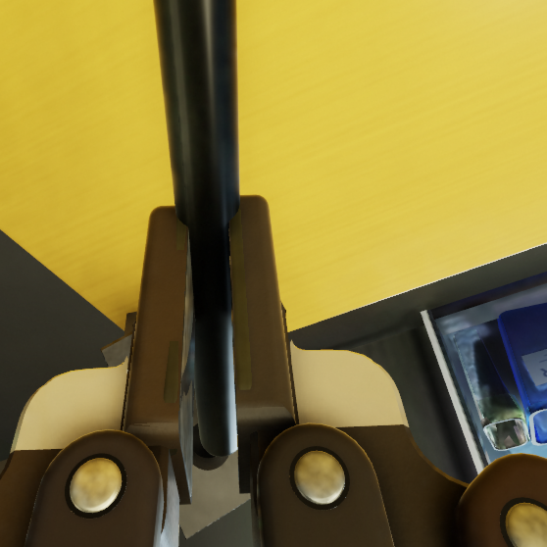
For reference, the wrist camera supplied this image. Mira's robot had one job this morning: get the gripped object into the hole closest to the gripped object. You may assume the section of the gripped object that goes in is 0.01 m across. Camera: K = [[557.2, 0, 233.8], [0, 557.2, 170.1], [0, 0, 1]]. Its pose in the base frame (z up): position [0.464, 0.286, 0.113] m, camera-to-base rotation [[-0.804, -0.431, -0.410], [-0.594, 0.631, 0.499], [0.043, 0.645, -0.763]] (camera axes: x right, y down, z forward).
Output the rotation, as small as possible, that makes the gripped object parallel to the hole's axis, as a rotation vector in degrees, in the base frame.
[-28, -21, -2]

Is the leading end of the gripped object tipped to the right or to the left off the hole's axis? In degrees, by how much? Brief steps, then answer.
Leading end at (221, 440)
50 mm back along its center line: (213, 296)
If it were straight, that would be at (228, 488)
The difference has a component of 15.4 px to the left
At about 6.18 px/mm, that's 15.4 / 6.18 = 2.5 mm
Its back end leans asin(2.5 / 50) = 3° that way, so its leading end points to the right
Final answer: Right, 3 degrees

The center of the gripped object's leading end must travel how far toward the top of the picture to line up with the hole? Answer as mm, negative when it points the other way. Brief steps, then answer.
Leading end at (221, 440), hole at (208, 445)
Gap along the axis ≈ 6.3 mm
Pushed straight in, it lands at (221, 436)
Its miss has a component of 8.6 px toward the top of the picture
Scale that way ≈ 4.56 px/mm
Offset = 8.6 / 4.56 = 1.9 mm
Final answer: -1.9

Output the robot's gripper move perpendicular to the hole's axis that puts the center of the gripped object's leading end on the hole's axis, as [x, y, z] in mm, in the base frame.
[2.0, 2.6, 1.5]

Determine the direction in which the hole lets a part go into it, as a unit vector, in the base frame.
[-0.49, 0.70, -0.52]

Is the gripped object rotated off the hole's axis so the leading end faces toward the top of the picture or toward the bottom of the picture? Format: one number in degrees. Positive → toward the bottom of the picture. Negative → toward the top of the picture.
+35

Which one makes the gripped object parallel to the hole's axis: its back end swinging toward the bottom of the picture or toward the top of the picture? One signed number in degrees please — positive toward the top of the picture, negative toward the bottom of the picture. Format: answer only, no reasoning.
-35

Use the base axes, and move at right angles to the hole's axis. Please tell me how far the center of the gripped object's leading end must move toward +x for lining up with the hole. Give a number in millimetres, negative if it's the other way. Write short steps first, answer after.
Move to the right ≈ -3.1 mm, along [-0.82, -0.57, 0.02]
Move toward the bottom of the picture ≈ 1.9 mm, along [-0.28, 0.44, 0.85]
x: -3.1 × -0.82 + 1.9 × -0.28 = 2.0 mm
Final answer: +2.0
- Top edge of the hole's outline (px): (208, 420)
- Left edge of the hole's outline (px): (185, 445)
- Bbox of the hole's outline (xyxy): [185, 420, 230, 470]
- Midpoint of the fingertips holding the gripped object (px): (210, 239)
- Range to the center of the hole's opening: 15.0 cm
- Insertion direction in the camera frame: [-0.04, 0.32, 0.95]
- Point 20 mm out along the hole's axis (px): (207, 459)
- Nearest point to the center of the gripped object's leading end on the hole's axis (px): (208, 449)
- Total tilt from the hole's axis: 35 degrees
